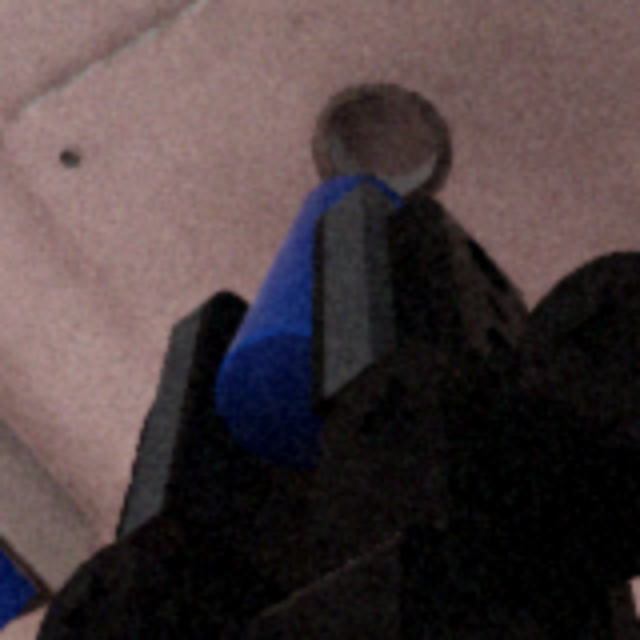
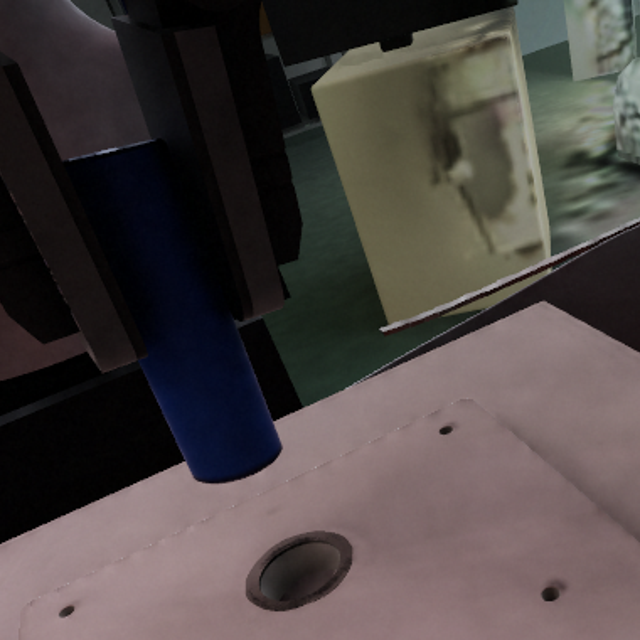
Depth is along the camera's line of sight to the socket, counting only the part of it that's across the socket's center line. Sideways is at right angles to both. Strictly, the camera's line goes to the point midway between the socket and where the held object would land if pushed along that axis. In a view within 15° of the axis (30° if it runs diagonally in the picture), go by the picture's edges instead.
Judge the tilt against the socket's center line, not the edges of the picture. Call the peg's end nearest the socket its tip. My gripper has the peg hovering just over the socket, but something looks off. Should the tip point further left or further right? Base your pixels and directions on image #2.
Further right.

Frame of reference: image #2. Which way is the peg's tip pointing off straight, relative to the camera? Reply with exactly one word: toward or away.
toward
